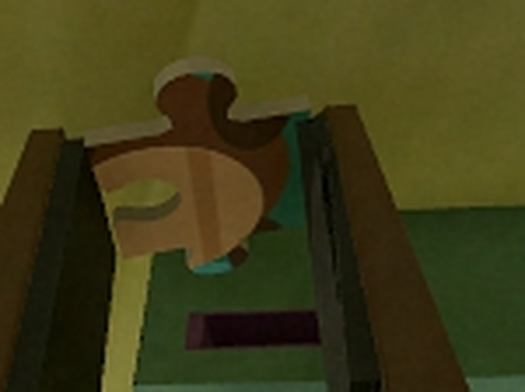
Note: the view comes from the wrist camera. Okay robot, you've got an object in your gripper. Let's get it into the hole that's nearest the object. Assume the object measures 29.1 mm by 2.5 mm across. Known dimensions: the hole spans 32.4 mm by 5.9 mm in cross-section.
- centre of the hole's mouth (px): (290, 328)
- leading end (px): (219, 265)
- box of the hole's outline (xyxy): [201, 309, 381, 346]
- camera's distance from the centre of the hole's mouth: 13.4 cm
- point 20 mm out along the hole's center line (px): (283, 273)
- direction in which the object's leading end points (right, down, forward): [0.01, 0.72, 0.69]
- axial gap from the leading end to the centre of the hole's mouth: 1.7 cm
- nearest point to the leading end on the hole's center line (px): (284, 282)
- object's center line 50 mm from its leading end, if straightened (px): (165, 54)
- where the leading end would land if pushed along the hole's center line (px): (231, 312)
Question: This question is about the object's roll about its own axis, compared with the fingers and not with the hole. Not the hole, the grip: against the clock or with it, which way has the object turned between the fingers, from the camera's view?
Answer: against
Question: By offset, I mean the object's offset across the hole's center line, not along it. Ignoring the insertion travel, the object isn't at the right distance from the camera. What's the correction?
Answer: Bring it closer to the camera.
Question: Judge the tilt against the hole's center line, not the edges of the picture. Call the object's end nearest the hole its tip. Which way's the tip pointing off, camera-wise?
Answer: Away from the camera.
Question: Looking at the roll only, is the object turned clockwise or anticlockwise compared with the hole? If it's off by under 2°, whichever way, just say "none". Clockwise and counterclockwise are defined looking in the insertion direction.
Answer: anticlockwise
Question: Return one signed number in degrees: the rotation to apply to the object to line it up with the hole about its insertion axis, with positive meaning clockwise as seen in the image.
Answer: 12
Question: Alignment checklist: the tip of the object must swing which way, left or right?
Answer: right
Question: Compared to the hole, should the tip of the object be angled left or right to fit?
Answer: Right.
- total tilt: 4°
